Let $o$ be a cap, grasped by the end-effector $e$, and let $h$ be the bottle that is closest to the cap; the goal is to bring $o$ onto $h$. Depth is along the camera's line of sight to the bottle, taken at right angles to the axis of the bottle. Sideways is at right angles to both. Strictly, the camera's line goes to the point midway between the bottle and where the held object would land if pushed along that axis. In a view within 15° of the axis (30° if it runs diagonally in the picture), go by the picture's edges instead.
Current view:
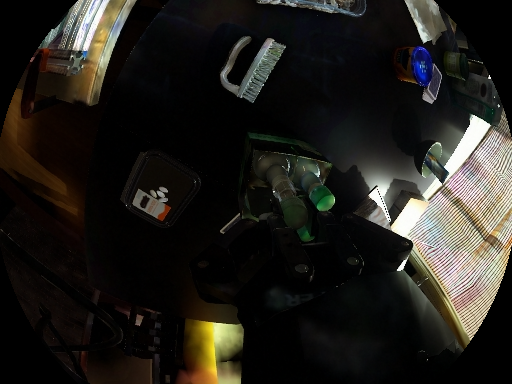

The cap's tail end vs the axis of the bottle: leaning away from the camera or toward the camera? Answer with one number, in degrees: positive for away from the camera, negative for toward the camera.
-18

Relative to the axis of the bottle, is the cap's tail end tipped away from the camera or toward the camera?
toward

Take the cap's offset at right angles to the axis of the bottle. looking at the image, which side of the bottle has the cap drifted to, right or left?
left

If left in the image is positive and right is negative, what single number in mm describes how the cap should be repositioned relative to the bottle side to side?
-2.1 mm
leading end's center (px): [290, 208]
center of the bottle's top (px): [287, 196]
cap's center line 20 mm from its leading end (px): [294, 218]
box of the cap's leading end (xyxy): [277, 196, 303, 219]
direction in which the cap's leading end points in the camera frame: [-0.01, -0.34, 0.94]
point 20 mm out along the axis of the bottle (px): [293, 208]
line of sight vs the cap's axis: 28°
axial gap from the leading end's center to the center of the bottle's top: 17.8 mm
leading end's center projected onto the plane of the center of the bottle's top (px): [285, 197]
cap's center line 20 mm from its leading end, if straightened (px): [297, 223]
